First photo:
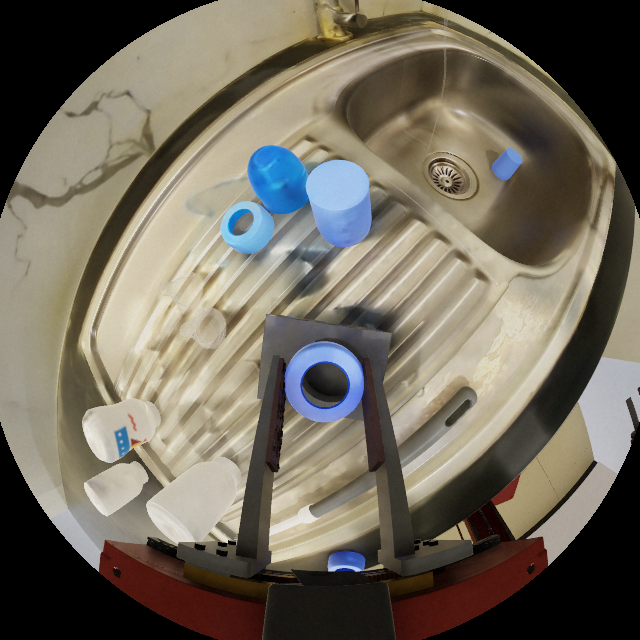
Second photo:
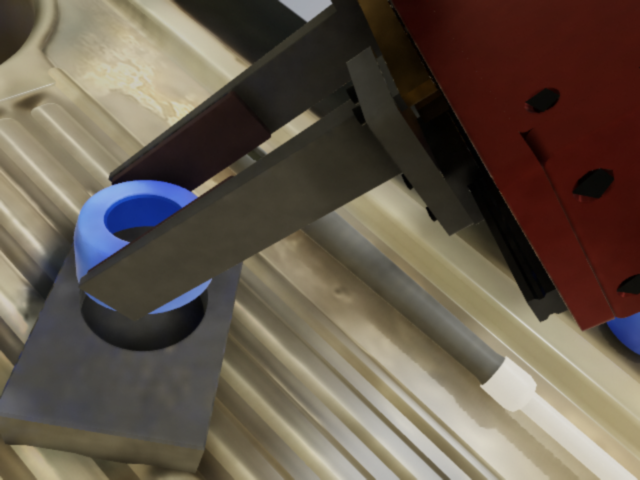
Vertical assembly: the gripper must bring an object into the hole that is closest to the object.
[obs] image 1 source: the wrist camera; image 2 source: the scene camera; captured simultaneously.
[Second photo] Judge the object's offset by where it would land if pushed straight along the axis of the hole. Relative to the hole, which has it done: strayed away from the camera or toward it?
toward

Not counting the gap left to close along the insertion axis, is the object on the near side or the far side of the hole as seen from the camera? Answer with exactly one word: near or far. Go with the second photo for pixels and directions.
near

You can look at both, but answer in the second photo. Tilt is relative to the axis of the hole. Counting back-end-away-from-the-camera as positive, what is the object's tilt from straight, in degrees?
10.6 degrees

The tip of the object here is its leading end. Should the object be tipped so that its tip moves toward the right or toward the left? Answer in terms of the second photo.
Its tip should move toward the left.

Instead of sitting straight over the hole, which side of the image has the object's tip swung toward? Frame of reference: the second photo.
Right

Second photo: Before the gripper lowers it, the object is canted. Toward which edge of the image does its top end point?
Left
